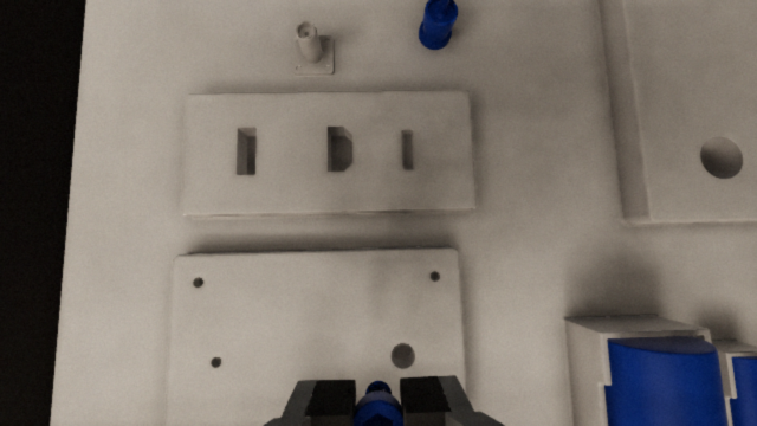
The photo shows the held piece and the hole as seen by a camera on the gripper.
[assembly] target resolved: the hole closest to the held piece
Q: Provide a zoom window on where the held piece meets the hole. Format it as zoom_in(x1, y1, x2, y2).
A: zoom_in(320, 306, 440, 426)
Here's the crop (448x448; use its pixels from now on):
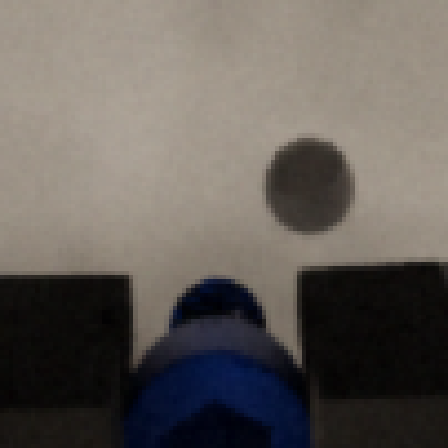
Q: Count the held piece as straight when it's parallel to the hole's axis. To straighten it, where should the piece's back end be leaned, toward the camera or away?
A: It should be leaned away from the camera.
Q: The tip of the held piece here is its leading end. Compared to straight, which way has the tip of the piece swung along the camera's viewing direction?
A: Away from the camera
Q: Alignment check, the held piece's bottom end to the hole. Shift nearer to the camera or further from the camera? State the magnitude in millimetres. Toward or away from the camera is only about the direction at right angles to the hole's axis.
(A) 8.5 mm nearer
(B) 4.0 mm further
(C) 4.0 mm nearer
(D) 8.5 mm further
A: C
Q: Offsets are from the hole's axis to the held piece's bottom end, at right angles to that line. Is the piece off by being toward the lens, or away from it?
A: Away from the lens, 4.0 mm.
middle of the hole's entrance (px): (309, 185)
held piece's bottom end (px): (217, 330)
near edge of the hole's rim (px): (302, 139)
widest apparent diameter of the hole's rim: 93 px
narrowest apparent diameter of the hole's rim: 88 px
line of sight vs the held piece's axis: 15°
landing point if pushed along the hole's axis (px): (213, 244)
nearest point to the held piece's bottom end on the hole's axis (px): (331, 260)
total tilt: 9°
